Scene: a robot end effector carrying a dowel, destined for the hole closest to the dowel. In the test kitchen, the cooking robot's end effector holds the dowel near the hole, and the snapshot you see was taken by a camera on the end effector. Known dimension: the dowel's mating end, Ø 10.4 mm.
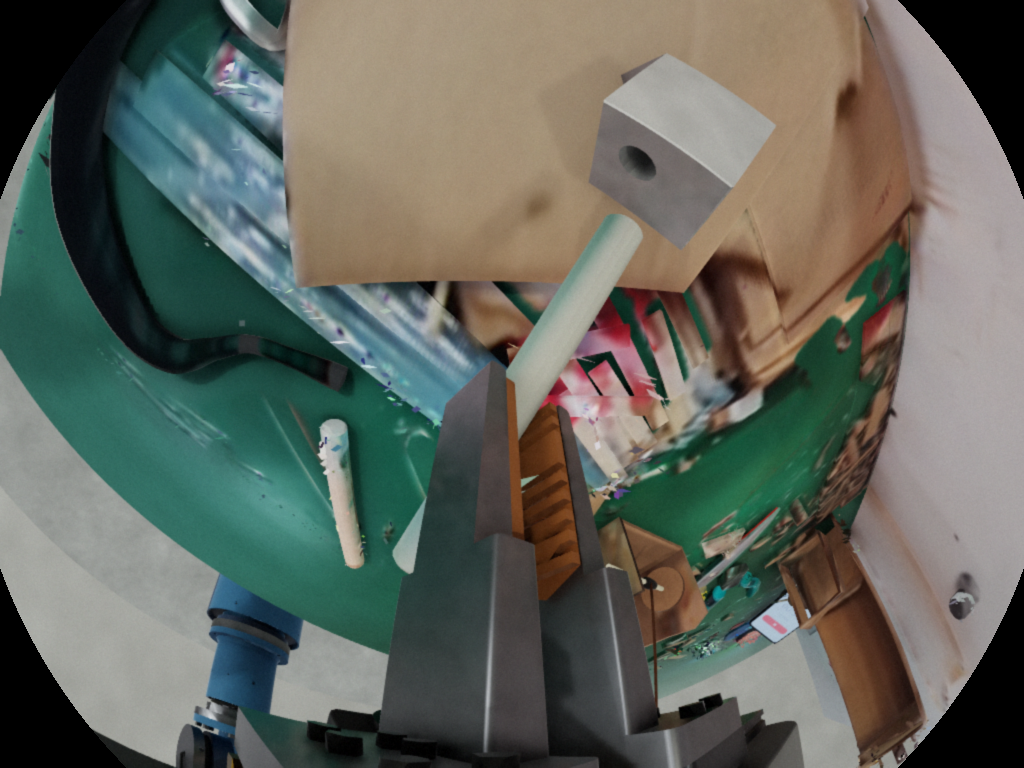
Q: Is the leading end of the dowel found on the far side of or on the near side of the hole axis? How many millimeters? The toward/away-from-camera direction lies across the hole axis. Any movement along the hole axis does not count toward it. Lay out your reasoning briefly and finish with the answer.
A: Leading end at [625, 225], hole at [637, 163]
Gap along the axis ≈ 15.0 mm
Pushed straight in, it lands at [656, 191]
Its miss has a component of 7.9 px to the far side
Scale that way ≈ 2.25 px/mm
Offset = 7.9 / 2.25 = 3.5 mm
So: Far side, 3.5 mm
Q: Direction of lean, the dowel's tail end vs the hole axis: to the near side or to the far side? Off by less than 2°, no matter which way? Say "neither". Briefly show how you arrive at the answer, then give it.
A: If it were straight, the dowel would be seen about 60° from end-on
It's seen about 59° from end-on
Its tail end leans 60 - 59 = 1° to the near side, so its leading end points to the far side
So: neither
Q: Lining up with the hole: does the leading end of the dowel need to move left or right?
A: Left
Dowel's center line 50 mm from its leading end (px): [516, 399]
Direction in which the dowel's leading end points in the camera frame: [0.54, -0.84, 0.03]
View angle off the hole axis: 51°
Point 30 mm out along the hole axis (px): [565, 238]
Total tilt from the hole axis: 8°
